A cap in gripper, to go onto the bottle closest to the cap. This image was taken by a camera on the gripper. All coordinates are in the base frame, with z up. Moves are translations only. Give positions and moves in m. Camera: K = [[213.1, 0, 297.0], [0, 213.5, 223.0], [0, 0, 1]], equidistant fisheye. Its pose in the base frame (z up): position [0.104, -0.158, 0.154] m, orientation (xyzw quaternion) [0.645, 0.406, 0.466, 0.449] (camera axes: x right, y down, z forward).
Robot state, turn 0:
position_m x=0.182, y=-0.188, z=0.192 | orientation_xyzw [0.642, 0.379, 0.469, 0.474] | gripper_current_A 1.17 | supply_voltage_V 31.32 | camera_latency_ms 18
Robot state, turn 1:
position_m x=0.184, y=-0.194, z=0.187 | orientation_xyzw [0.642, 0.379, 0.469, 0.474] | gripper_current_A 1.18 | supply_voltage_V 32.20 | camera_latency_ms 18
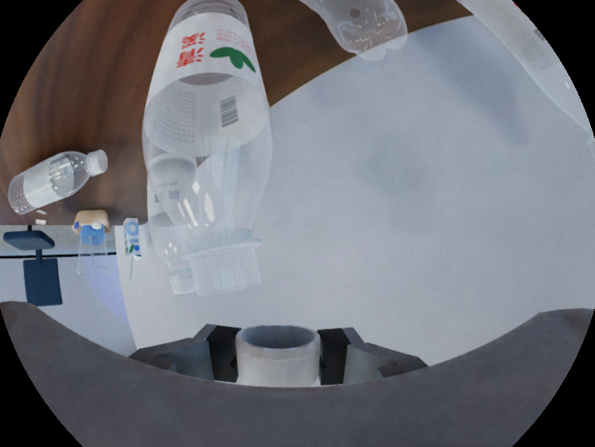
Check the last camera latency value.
18 ms
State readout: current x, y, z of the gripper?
x=0.184, y=-0.194, z=0.187
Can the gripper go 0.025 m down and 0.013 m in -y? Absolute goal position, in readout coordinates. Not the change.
x=0.184, y=-0.207, z=0.162
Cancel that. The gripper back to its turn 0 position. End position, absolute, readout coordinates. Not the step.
x=0.182, y=-0.188, z=0.192
